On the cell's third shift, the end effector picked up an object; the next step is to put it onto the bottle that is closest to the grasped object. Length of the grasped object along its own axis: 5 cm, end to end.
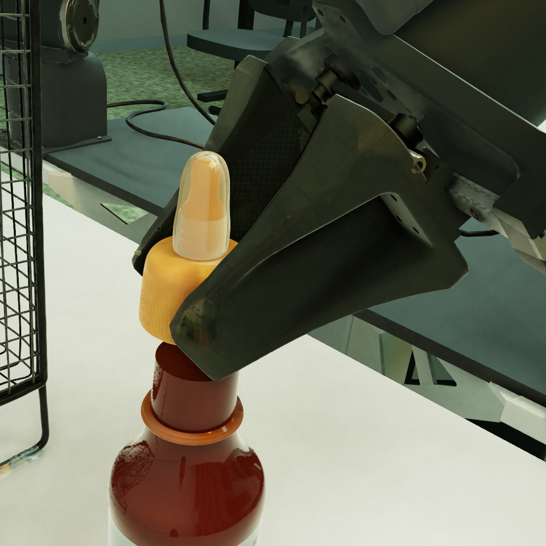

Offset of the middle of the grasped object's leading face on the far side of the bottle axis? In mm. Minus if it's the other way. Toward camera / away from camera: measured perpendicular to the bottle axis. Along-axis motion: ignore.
9
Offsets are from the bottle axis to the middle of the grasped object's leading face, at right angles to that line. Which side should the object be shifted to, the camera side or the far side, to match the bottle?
The camera side, 9 mm.
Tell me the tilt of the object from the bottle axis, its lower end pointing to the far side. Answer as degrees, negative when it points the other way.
-0.4
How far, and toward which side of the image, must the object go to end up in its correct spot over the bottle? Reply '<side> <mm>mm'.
right 2mm
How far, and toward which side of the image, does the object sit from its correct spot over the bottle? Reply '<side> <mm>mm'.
left 2mm
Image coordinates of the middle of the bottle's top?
(198, 355)
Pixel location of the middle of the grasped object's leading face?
(194, 318)
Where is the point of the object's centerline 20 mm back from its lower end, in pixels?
(199, 256)
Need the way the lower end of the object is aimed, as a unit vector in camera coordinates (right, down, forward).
[-0.11, 0.88, 0.47]
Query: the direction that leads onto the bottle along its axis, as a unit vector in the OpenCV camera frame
[-0.10, 0.87, 0.48]
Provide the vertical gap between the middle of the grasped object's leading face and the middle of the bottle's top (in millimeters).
7
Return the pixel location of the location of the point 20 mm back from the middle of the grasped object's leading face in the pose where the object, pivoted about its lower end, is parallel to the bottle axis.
(199, 257)
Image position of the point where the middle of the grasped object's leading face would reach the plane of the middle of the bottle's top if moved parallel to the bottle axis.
(193, 338)
